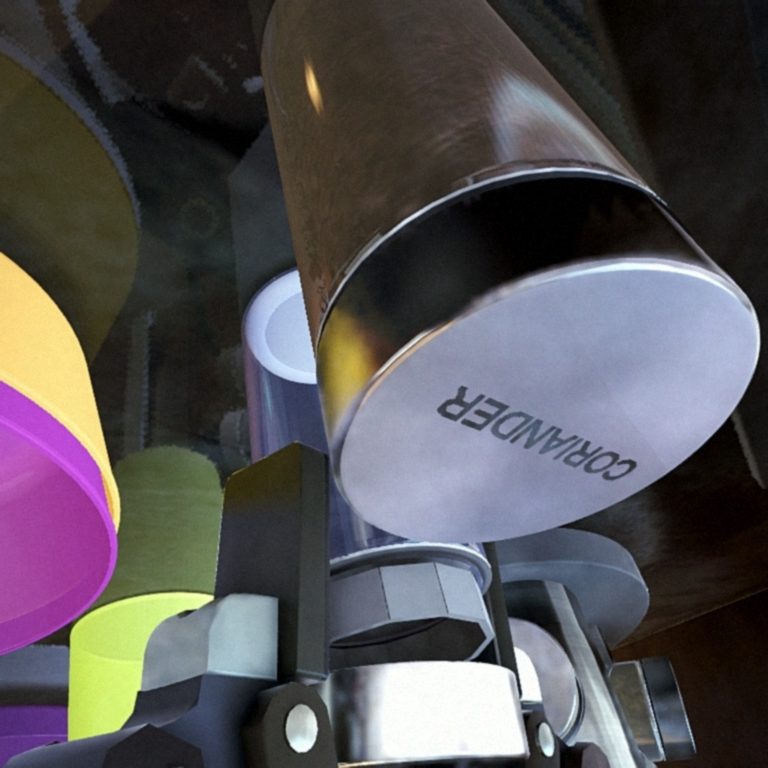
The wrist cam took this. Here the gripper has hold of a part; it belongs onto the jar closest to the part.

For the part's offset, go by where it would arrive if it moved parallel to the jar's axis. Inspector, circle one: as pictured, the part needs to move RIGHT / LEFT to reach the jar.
Right
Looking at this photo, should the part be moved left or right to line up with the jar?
It should be moved right.
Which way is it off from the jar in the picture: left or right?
Left
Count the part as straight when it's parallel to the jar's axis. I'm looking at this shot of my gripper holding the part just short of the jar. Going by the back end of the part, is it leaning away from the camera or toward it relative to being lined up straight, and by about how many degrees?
Away from the camera, 6°
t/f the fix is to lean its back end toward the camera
true
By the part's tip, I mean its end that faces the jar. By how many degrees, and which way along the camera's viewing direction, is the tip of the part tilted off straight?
6° toward the camera
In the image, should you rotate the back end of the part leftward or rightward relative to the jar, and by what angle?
Rightward, 7°
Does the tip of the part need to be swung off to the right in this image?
No.
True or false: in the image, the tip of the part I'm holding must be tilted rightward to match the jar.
False
